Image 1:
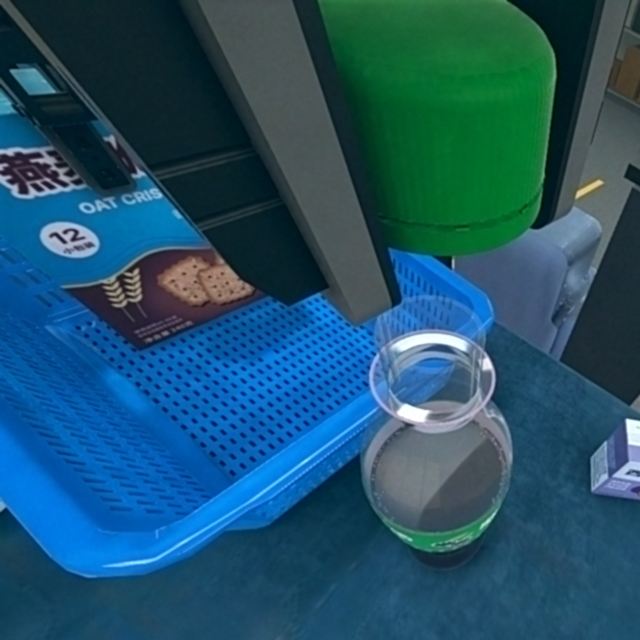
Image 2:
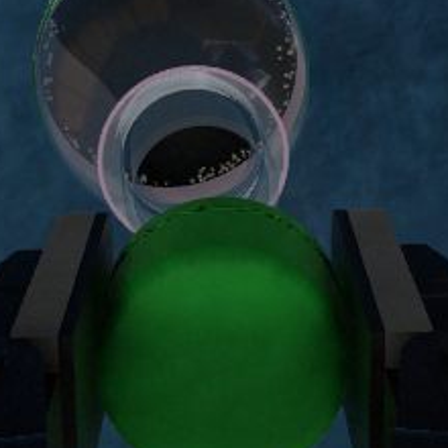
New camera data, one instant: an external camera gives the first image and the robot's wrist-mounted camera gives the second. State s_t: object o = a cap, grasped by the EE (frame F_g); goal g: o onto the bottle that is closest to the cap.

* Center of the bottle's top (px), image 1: (432, 331)
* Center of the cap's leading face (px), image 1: (437, 185)
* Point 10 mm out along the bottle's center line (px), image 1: (429, 298)
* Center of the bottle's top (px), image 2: (201, 192)
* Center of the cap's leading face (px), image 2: (222, 309)
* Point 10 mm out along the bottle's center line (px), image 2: (207, 214)
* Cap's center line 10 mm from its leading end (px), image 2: (222, 345)
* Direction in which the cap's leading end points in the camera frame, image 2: [-0.01, -0.16, 0.99]
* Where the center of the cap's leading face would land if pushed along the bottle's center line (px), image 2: (201, 216)
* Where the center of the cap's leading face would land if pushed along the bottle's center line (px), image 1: (443, 342)
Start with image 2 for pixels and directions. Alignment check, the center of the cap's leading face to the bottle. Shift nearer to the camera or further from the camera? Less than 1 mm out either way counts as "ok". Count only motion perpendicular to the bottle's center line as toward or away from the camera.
Nearer
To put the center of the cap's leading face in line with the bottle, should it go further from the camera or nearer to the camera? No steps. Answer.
Nearer
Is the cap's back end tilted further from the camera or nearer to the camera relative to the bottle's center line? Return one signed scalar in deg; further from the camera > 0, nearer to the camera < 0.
-1.3
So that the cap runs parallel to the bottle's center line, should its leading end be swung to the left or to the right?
Left
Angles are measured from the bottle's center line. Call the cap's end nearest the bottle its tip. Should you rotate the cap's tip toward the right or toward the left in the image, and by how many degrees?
Toward the left, 5.7°
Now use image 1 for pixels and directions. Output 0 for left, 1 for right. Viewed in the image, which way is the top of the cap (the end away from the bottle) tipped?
0
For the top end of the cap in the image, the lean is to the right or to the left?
left
